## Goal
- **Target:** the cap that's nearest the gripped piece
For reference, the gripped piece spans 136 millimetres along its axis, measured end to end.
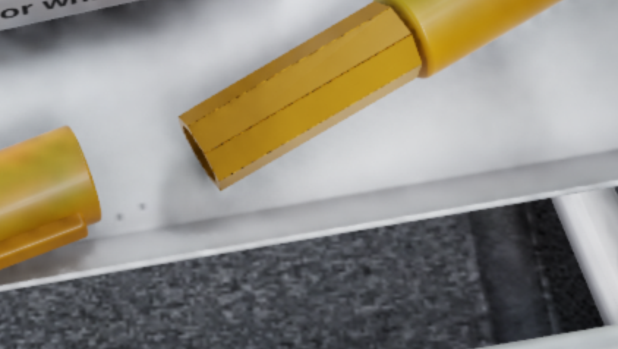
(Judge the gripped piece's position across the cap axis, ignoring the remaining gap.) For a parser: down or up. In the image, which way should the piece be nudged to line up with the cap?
up

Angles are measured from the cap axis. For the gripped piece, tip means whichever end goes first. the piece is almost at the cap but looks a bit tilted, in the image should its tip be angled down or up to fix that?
its tip should be angled up.

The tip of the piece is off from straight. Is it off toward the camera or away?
away
